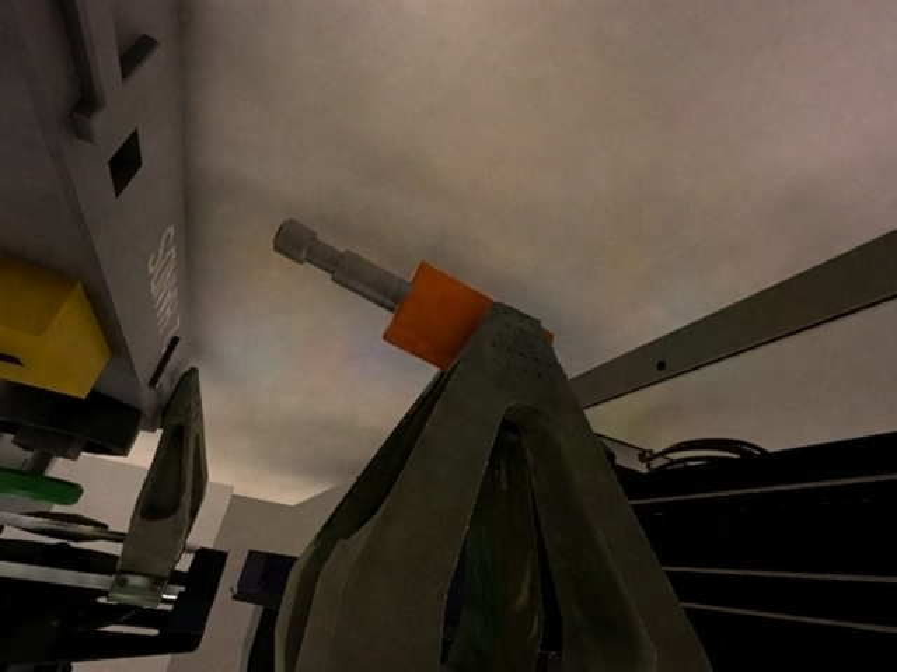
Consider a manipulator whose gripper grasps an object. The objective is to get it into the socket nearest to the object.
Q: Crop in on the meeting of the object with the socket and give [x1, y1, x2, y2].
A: [70, 0, 460, 390]
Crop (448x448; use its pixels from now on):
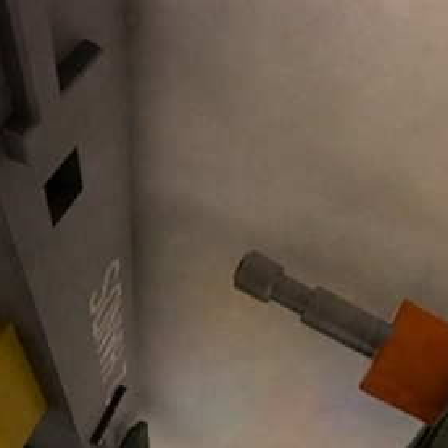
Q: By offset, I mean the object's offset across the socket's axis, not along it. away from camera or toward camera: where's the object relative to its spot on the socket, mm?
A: away from camera, 6.9 mm
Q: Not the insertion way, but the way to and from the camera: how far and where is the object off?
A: 6.9 mm too far from the camera
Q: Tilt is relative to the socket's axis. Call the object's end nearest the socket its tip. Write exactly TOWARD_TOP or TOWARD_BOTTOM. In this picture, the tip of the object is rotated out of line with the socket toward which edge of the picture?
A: TOWARD_TOP
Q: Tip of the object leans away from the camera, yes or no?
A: Yes
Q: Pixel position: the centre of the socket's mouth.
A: [64, 187]
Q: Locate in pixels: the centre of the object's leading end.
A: [242, 267]
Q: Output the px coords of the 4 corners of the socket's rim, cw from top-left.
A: [76, 144], [82, 188], [53, 229], [43, 186]
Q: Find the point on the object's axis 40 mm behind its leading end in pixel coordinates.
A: [432, 369]
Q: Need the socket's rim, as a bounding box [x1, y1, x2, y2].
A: [43, 144, 82, 229]
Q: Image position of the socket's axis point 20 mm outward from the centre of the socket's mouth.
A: [202, 245]
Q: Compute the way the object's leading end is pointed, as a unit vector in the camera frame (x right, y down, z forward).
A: [-0.87, -0.46, -0.19]
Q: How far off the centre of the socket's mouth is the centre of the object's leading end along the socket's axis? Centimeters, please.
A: 2.64 cm
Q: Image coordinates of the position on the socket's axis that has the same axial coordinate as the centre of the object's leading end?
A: [242, 261]
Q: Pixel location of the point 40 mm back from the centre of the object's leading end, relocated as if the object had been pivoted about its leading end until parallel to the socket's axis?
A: [433, 346]
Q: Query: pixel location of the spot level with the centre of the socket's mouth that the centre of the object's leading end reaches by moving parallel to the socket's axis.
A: [79, 200]
